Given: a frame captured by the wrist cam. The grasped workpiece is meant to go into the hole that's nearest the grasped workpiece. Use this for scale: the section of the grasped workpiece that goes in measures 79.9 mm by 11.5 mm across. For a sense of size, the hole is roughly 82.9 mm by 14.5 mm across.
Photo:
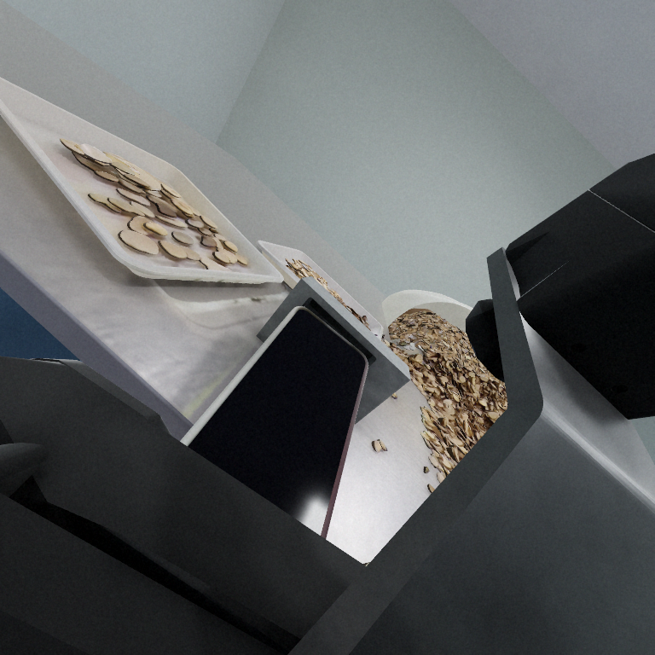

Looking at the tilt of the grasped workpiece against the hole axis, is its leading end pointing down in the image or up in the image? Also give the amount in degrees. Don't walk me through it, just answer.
19° up

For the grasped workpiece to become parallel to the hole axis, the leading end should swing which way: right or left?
left

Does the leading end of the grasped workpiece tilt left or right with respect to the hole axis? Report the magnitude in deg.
4° right

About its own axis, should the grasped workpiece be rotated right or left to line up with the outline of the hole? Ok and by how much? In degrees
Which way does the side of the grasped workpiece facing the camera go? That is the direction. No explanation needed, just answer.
1° left

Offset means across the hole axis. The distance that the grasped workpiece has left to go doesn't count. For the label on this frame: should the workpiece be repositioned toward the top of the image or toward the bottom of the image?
Bottom
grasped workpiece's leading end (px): (333, 334)
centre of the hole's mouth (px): (338, 333)
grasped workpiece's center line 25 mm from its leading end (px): (323, 352)
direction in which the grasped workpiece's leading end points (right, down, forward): [0.30, -0.55, 0.78]

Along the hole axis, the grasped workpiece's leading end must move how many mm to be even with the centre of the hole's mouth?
Hard to tell at this size: about 6 to 29 mm. A closer look would help.
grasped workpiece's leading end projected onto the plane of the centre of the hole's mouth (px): (335, 330)
